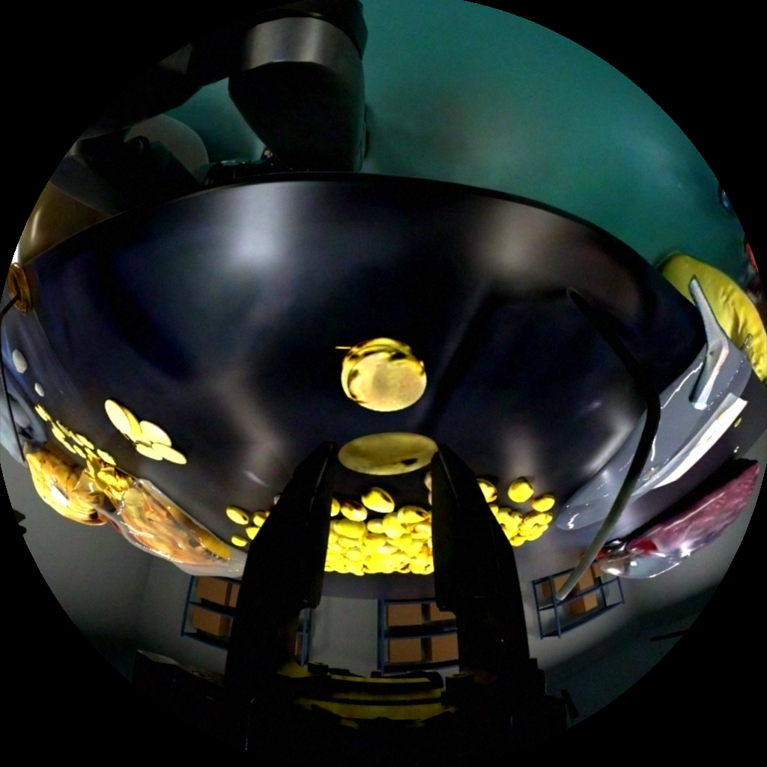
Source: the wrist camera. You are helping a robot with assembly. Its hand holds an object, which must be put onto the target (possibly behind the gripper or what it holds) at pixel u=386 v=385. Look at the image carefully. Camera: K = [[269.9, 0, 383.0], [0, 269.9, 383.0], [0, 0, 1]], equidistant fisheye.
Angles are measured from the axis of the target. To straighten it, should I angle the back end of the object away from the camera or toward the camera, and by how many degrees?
Toward the camera, 11.8 degrees
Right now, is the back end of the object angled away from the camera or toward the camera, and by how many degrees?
Away from the camera, 11.8 degrees
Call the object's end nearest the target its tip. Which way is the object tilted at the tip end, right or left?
Left
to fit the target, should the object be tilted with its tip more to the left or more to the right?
right
